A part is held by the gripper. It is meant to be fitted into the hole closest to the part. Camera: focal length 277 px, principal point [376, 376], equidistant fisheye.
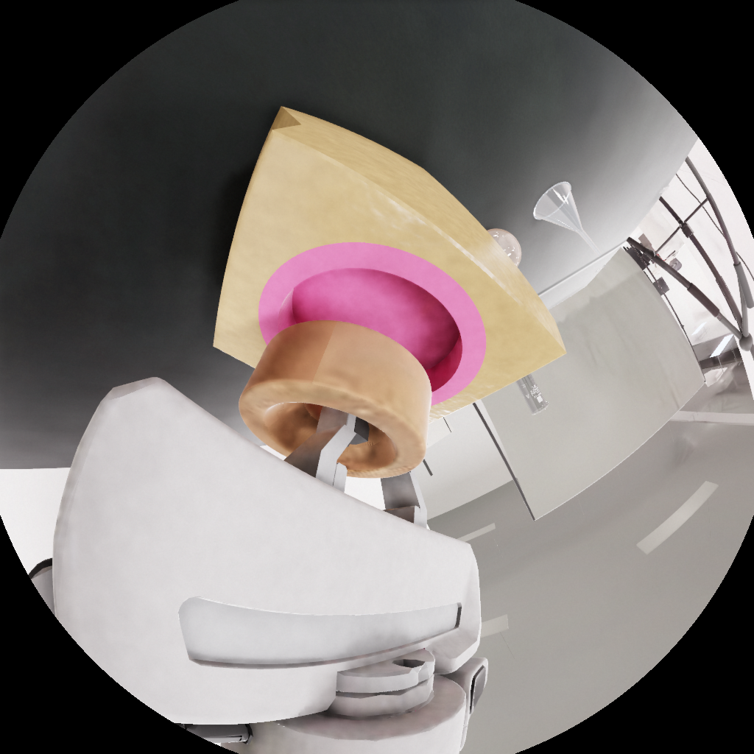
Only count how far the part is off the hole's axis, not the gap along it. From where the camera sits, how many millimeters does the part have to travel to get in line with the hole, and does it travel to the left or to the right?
5 mm, to the right
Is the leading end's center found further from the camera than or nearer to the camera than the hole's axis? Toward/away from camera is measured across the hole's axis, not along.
Further
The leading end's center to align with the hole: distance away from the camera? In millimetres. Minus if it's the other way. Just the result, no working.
-14
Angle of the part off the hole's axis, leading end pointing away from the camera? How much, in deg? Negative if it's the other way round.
3
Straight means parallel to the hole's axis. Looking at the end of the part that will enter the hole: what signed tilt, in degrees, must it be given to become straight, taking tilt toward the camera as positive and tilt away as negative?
3°
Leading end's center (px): [344, 386]
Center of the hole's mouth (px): [366, 350]
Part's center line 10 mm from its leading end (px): [339, 404]
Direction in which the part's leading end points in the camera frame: [0.17, -0.76, 0.63]
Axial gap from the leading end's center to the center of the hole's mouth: 13 mm
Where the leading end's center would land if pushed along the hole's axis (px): [350, 365]
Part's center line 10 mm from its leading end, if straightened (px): [339, 404]
